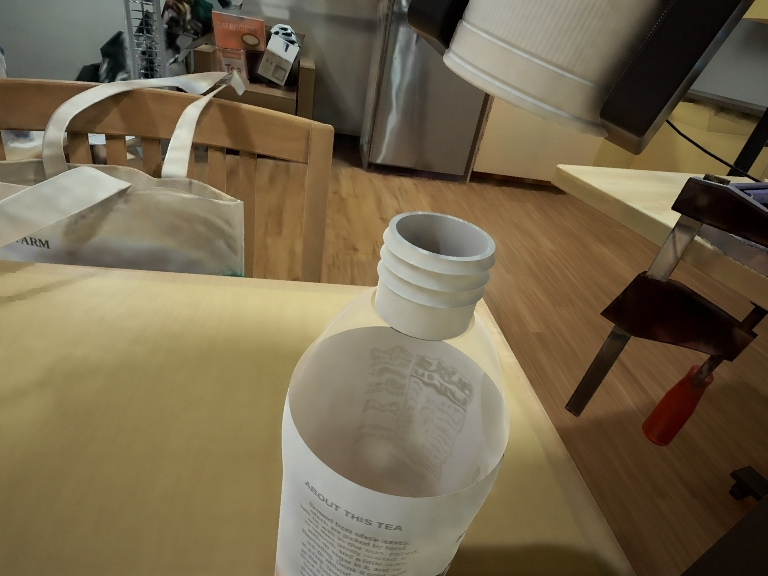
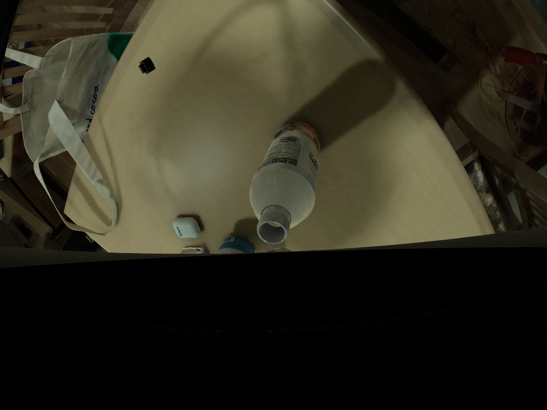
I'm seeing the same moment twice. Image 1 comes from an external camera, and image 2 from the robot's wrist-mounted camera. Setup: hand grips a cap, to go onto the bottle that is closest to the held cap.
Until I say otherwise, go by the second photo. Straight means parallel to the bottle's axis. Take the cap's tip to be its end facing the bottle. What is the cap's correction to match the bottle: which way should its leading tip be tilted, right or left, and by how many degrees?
Right, 10.6 degrees

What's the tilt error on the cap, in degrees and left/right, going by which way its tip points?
10.6° left

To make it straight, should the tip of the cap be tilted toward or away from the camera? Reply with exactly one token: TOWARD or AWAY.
TOWARD

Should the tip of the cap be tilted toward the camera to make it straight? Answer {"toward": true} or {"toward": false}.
{"toward": true}

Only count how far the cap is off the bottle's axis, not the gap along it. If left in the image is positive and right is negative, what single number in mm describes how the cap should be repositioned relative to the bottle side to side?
+9.7 mm
